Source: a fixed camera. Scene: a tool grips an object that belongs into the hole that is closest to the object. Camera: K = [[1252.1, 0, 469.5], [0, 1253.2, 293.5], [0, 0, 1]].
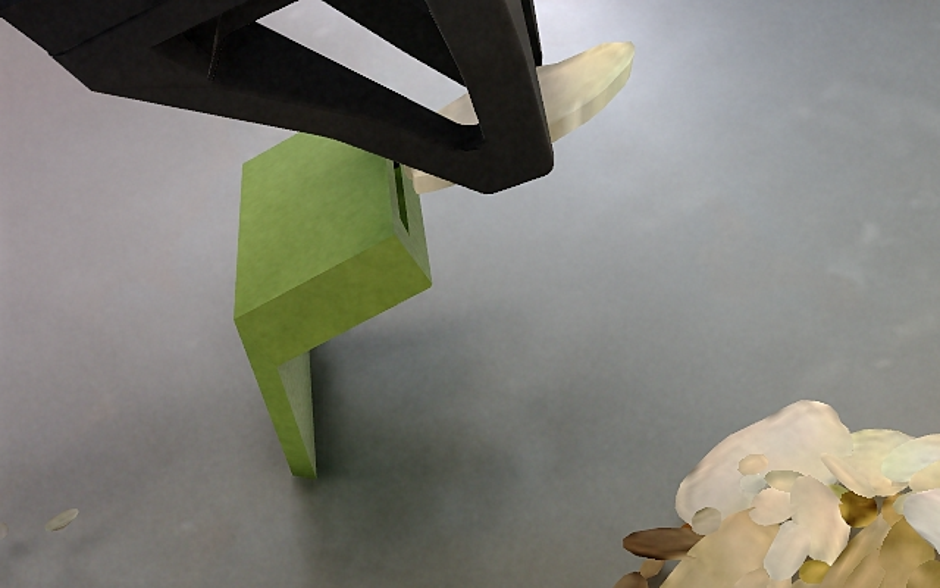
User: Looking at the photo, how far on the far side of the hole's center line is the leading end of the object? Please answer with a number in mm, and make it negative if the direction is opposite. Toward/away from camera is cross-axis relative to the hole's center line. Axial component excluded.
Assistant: 4
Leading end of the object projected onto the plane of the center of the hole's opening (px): (393, 167)
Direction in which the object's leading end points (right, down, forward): [-0.86, 0.33, 0.38]

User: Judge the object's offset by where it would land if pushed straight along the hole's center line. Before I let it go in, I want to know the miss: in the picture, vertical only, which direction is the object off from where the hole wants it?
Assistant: Up

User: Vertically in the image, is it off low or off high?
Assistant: High

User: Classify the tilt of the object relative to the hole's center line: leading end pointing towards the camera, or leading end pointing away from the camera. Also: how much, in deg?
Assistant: 10 degrees away

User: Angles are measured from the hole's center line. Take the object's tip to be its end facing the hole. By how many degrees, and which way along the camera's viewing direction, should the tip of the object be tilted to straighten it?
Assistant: 10° toward the camera
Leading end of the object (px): (403, 162)
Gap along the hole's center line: 2 mm

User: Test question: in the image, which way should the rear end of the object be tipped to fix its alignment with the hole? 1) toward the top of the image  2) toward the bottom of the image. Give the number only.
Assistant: 1

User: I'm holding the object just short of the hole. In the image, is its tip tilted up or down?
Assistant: Up
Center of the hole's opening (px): (400, 190)
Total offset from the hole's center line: 6 mm
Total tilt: 11 degrees
